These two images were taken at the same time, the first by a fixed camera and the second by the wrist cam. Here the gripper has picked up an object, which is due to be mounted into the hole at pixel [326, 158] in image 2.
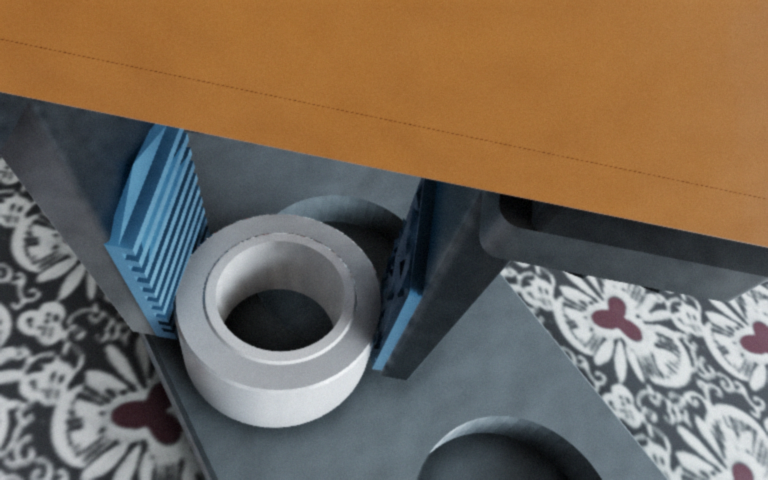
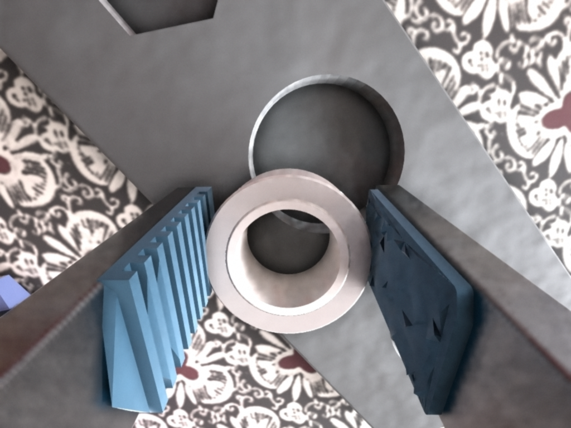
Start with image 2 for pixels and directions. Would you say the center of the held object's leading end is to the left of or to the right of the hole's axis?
left

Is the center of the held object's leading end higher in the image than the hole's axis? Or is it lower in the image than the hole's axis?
lower

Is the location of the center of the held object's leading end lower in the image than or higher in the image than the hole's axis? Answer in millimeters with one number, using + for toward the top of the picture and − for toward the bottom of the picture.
-22.4

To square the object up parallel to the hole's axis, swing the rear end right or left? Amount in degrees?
right, 1°
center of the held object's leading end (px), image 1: (278, 337)
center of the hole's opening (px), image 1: (343, 265)
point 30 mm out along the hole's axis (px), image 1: (363, 183)
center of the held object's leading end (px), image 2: (288, 236)
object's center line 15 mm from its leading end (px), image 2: (287, 254)
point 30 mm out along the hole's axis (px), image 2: (349, 166)
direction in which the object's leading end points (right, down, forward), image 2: [0.02, -0.23, 0.97]
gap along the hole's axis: 0.5 mm
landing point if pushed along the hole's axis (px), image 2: (288, 235)
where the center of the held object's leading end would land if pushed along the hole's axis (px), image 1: (278, 338)
